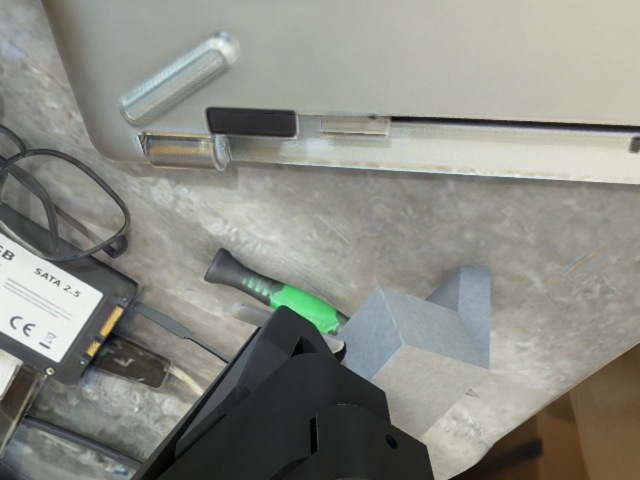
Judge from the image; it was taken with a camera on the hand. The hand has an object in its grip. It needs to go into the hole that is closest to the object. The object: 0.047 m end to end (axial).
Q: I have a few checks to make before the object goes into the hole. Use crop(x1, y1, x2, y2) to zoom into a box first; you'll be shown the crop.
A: crop(300, 300, 400, 400)
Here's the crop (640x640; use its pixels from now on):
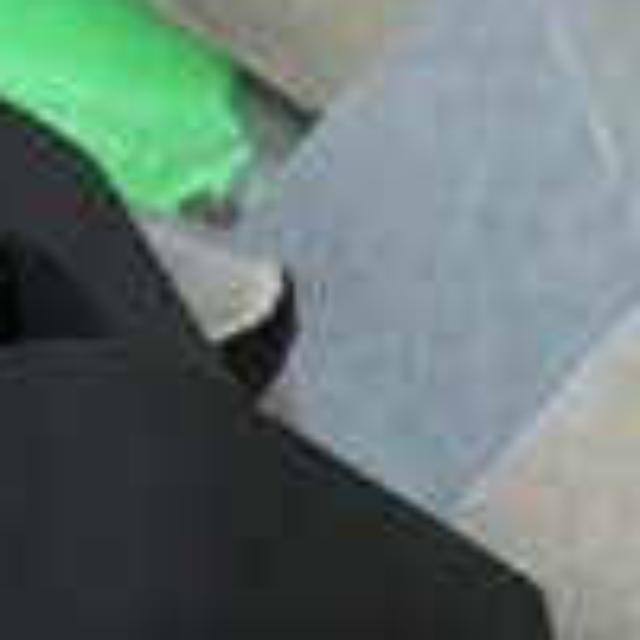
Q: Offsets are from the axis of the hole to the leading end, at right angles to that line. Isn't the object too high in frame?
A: Yes
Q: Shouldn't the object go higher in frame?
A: No
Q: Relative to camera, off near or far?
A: Near
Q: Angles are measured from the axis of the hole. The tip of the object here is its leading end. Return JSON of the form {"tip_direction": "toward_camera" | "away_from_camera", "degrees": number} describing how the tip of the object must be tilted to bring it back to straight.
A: {"tip_direction": "toward_camera", "degrees": 10}
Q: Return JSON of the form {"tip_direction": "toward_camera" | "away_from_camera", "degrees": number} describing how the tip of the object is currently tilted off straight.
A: {"tip_direction": "away_from_camera", "degrees": 10}
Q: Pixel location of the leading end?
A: (267, 310)
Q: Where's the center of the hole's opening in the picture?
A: (243, 365)
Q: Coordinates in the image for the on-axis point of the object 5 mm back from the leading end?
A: (202, 286)
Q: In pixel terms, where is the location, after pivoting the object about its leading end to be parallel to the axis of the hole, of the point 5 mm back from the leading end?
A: (190, 288)
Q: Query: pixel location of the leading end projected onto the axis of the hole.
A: (205, 355)
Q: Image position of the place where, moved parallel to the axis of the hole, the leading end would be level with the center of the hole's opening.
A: (305, 321)
